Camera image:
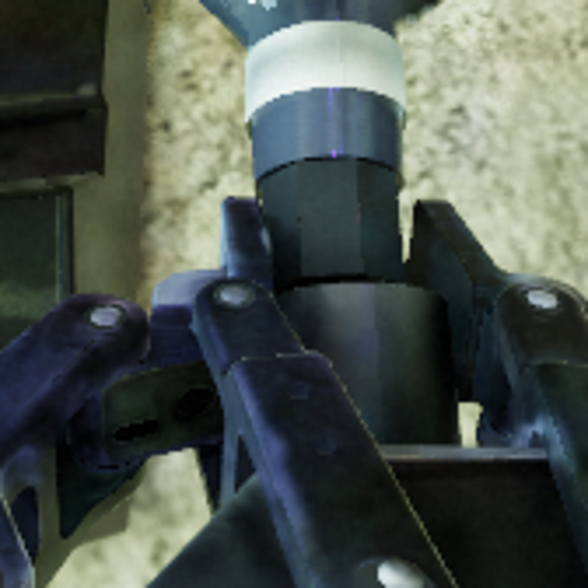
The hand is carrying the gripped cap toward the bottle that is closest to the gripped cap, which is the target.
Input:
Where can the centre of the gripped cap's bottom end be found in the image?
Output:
x=352, y=308
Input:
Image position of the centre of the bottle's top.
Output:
x=334, y=295
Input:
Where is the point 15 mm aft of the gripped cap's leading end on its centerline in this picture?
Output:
x=357, y=395
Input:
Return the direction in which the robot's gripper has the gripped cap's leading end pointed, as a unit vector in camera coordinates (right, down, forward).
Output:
[0.02, -0.91, 0.42]
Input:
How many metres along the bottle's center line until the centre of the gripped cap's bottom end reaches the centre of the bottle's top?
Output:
0.0035 m
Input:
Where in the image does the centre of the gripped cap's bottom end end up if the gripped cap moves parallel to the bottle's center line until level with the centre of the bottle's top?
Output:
x=351, y=289
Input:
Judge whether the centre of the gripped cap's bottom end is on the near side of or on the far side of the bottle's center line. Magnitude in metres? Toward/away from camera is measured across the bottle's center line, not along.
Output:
Unclear from this view: somewhere between 0.0090 m to the near side and 0.0010 m to the far side. I'd look again from closer, or from another side.
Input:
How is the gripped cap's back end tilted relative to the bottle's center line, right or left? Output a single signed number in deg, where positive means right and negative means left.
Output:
0
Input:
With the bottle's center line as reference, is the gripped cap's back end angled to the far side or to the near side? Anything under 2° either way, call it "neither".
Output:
neither
